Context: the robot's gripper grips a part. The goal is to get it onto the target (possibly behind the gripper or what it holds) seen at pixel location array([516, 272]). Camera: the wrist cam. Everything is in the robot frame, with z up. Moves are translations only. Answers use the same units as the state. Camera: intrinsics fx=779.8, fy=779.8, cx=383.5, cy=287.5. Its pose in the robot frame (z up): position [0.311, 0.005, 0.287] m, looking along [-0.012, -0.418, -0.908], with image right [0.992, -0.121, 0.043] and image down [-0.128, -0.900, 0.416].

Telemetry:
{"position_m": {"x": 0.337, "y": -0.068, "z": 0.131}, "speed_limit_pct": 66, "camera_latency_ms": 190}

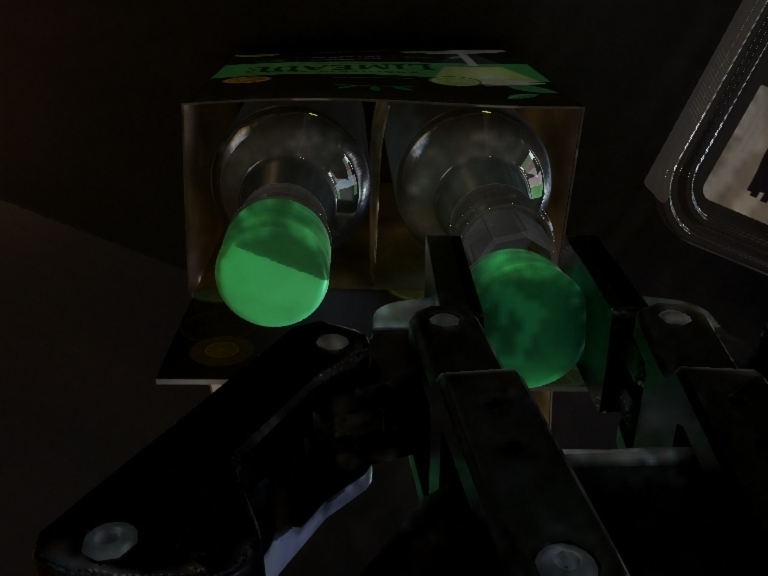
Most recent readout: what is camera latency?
190 ms
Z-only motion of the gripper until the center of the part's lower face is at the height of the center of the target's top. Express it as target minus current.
{"x": 0.000, "y": 0.000, "z": -0.010}
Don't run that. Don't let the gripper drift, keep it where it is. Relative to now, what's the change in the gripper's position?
{"x": 0.000, "y": 0.000, "z": 0.000}
